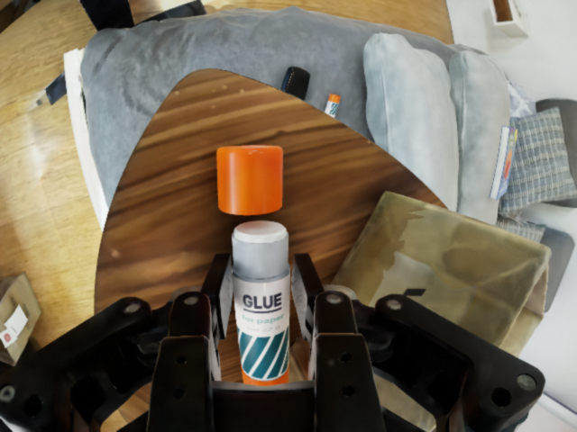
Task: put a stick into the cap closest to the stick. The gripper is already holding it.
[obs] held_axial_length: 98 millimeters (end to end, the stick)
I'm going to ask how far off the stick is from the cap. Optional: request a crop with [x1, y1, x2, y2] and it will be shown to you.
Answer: [160, 150, 420, 410]
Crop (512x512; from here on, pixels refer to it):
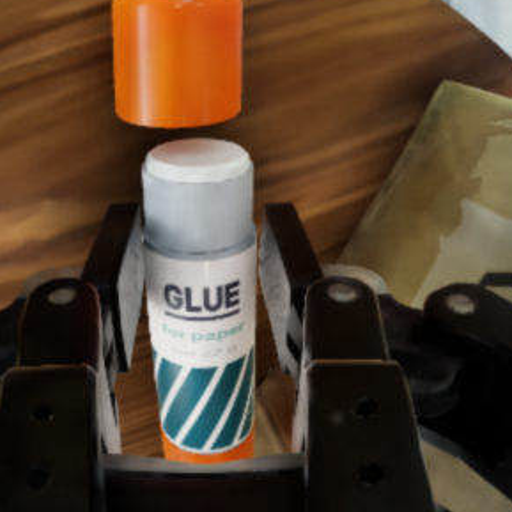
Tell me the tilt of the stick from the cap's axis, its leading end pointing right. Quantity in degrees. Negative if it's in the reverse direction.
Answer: 0.2
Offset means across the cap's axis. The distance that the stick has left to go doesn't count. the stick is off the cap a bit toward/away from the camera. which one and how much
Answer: toward, 2.7 mm
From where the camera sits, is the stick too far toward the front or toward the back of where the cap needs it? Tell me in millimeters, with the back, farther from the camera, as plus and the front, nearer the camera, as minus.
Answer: -2.7 mm
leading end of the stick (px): (197, 150)
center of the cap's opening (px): (178, 109)
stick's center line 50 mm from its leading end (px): (203, 337)
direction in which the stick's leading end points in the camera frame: [0.01, -0.97, -0.25]
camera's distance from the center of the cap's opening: 11.4 cm
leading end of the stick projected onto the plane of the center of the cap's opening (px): (196, 112)
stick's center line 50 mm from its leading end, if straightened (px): (203, 331)
